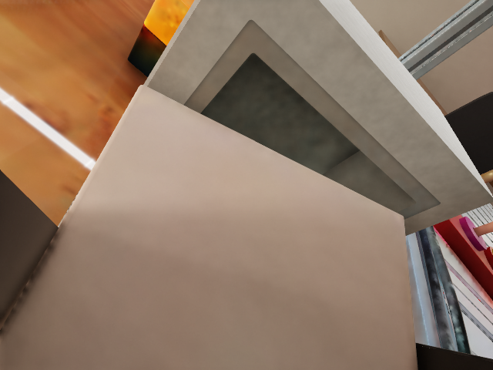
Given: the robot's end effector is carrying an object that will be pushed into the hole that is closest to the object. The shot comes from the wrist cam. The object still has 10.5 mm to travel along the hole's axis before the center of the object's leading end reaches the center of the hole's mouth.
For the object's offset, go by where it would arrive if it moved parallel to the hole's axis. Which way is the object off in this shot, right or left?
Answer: It's off to the left.

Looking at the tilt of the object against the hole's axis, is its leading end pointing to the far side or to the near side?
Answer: Near side

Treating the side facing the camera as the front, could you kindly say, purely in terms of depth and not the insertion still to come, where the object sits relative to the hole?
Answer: In front of it

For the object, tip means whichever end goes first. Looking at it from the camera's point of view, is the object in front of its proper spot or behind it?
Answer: front

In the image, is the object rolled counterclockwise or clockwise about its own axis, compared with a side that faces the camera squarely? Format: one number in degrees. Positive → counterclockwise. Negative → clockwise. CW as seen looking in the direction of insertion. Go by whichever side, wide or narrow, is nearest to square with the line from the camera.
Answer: -18.6

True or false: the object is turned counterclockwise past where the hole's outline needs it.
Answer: True

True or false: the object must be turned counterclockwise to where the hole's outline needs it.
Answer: False

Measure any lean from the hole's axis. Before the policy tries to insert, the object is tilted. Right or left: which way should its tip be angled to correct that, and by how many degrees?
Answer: Left, 1.8 degrees

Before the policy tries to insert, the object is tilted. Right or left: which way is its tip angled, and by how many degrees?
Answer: Right, 1.8 degrees
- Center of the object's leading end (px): (228, 210)
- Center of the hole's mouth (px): (262, 198)
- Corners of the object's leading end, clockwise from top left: (141, 81), (404, 215), (264, 263), (109, 207)
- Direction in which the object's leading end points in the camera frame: [0.19, -0.84, 0.51]
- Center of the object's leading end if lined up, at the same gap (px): (258, 226)
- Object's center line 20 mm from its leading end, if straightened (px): (212, 279)
